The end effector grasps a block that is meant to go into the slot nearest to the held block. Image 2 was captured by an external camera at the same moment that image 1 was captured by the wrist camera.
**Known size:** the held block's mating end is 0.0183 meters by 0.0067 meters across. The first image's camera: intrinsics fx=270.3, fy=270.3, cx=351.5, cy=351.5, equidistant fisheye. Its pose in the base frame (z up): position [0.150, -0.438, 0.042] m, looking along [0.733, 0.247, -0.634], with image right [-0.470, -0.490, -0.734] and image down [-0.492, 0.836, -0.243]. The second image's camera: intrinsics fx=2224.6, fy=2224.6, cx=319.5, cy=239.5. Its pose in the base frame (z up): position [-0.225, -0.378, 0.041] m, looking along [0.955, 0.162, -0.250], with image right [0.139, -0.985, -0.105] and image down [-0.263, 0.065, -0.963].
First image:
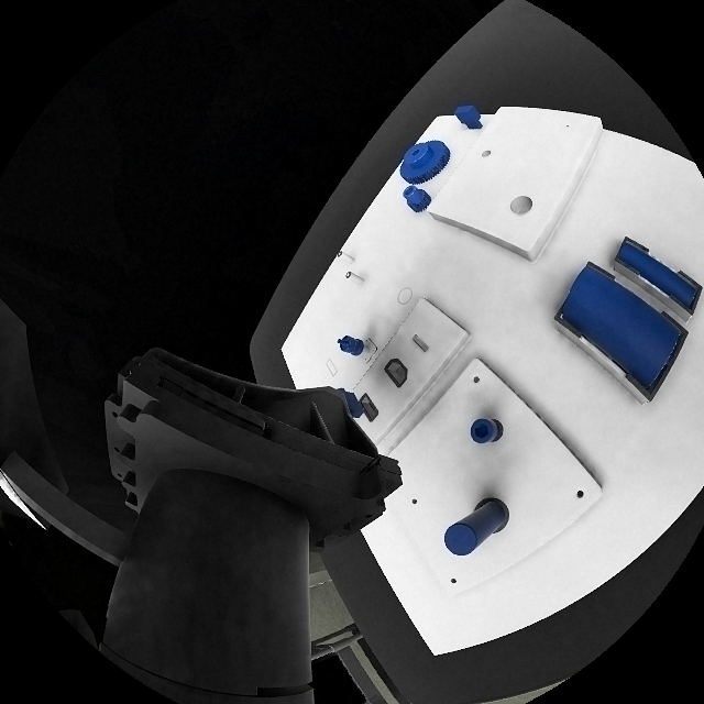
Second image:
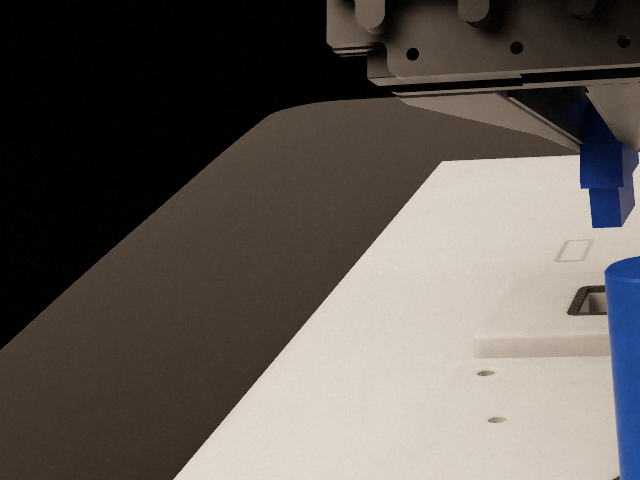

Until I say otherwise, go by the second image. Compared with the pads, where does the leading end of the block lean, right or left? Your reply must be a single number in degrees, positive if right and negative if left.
0.2
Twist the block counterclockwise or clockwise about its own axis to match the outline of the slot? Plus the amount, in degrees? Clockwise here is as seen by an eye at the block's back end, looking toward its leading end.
counterclockwise, 2.8°
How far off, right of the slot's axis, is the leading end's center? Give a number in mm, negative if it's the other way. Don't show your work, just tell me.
5
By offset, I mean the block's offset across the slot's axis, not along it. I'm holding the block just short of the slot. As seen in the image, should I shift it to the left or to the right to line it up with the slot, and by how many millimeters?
To the left, 5 mm
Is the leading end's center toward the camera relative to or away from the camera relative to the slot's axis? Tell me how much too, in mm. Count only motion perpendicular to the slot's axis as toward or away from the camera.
toward, 8 mm
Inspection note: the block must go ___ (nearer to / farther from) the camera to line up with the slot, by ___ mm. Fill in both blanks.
Farther from, 8 mm
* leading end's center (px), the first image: (356, 405)
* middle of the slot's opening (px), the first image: (368, 407)
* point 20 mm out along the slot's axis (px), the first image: (349, 404)
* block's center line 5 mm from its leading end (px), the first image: (351, 404)
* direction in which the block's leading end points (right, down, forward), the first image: [0.73, 0.23, 0.64]
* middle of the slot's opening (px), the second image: (597, 299)
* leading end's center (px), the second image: (614, 216)
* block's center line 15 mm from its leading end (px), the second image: (608, 152)
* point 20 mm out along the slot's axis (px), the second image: (591, 217)
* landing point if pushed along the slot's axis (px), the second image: (620, 308)
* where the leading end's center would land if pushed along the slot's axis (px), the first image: (377, 408)
